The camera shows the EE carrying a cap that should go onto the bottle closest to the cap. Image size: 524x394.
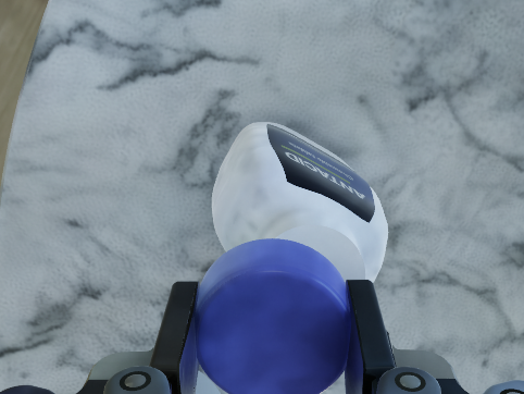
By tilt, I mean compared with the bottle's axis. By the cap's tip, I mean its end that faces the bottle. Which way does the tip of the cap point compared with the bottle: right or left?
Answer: Right
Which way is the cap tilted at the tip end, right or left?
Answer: Right
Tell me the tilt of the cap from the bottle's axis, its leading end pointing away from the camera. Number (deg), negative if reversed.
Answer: -4
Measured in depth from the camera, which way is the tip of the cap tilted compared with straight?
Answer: Toward the camera
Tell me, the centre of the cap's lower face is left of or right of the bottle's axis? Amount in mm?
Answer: left, 12 mm
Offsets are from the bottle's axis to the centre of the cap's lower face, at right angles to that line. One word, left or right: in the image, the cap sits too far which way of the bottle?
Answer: left
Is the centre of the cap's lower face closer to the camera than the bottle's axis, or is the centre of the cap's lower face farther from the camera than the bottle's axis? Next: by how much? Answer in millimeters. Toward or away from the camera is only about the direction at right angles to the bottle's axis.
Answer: closer, 11 mm
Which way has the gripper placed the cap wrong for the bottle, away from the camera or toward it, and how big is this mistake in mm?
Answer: Toward the camera, 11 mm.
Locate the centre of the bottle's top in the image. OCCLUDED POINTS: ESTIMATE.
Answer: (310, 277)
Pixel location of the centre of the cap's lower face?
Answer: (273, 308)
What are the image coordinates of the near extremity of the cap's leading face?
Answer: (263, 237)
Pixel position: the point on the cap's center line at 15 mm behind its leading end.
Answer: (273, 341)
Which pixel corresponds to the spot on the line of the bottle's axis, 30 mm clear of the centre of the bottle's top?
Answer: (319, 321)
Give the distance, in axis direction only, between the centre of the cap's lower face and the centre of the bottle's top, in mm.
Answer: 41 mm
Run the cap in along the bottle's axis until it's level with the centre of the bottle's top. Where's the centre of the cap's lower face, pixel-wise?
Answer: (270, 251)
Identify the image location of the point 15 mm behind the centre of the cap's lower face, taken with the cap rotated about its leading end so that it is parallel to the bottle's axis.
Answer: (275, 337)
